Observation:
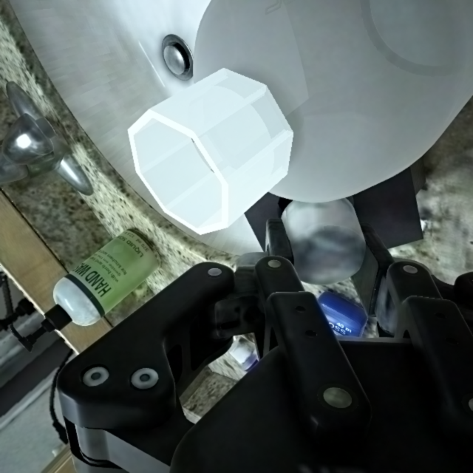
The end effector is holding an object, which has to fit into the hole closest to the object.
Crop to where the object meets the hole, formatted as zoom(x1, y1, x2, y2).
zoom(220, 110, 390, 280)
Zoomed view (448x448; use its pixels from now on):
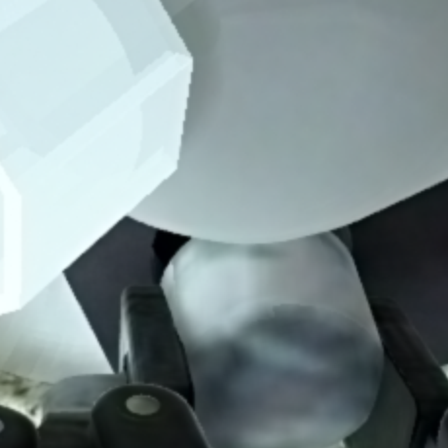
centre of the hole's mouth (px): (249, 259)
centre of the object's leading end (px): (256, 295)
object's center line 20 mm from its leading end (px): (275, 381)
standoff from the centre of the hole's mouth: 12 mm
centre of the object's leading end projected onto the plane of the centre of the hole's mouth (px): (246, 250)
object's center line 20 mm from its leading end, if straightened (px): (275, 379)
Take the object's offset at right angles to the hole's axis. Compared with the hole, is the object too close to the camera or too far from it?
Too close
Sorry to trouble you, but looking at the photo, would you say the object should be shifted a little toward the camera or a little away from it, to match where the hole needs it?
away
